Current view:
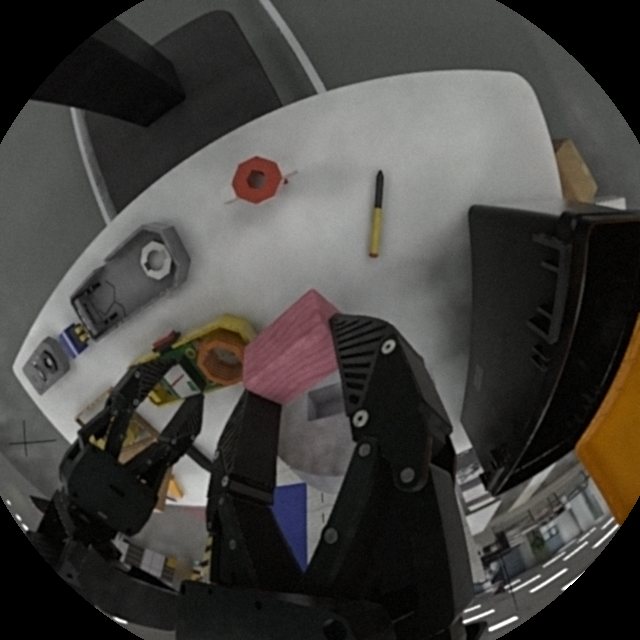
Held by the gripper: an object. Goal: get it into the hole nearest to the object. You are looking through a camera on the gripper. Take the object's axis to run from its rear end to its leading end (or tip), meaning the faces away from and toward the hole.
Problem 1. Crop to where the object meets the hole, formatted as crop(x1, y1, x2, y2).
crop(210, 230, 450, 470)
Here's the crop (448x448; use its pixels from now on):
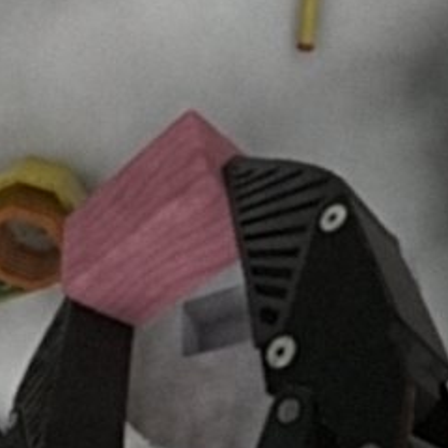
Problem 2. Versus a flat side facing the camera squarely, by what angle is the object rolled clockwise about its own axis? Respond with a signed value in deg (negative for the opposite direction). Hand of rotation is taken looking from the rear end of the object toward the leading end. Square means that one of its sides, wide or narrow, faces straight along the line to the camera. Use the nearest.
+34
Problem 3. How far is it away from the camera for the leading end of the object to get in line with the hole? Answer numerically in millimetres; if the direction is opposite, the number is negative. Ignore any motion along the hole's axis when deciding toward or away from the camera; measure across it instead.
+14.7
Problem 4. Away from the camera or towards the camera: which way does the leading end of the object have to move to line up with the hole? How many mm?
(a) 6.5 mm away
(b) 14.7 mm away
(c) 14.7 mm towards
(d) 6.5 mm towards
b
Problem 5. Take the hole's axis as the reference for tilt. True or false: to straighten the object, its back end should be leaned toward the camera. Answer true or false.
false
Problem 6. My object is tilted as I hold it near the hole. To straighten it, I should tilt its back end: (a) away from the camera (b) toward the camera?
a
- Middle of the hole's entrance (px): (252, 307)
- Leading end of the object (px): (196, 247)
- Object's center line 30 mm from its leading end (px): (131, 207)
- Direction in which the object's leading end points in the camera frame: [0.66, 0.51, 0.56]
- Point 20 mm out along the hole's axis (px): (236, 275)
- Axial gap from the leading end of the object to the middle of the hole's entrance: 50.4 mm
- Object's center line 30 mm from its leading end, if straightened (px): (160, 175)
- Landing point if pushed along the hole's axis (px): (243, 338)
